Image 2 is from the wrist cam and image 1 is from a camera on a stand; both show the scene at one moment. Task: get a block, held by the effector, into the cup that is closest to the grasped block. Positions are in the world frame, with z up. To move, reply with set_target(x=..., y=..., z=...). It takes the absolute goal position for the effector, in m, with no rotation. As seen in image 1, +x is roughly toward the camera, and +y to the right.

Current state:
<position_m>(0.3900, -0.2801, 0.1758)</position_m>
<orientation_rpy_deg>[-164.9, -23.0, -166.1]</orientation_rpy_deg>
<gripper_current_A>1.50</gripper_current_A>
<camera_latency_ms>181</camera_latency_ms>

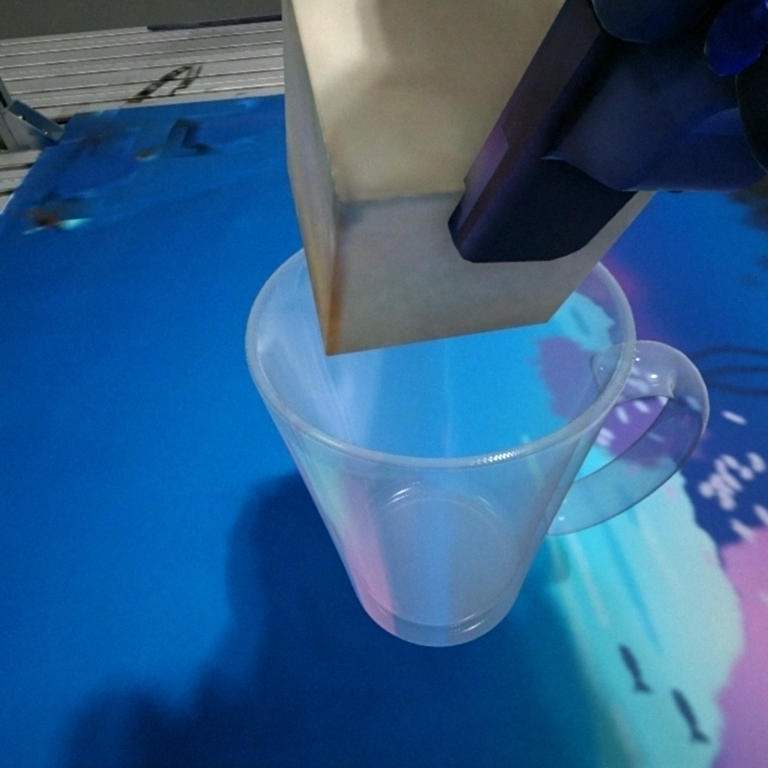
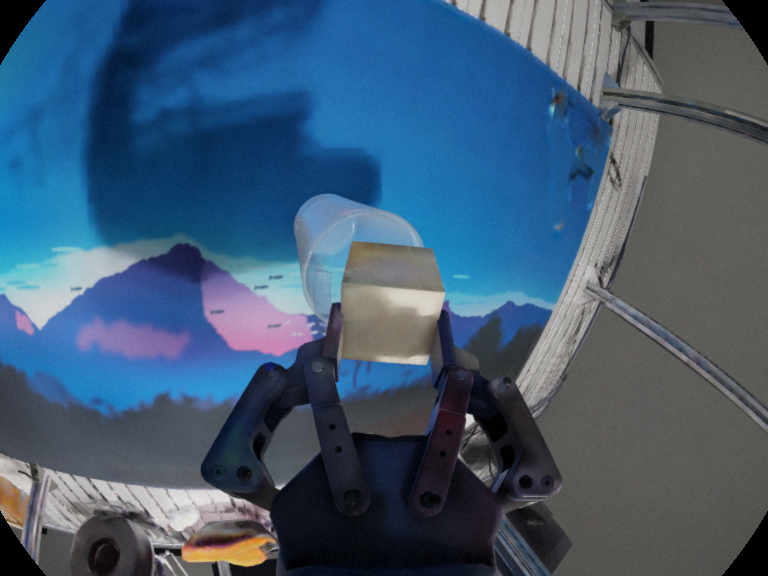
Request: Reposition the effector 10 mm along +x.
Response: set_target(x=0.4000, y=-0.2801, z=0.1758)
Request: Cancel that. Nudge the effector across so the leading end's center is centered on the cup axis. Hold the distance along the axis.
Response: set_target(x=0.3980, y=-0.2755, z=0.1758)
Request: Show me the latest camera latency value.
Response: 181 ms
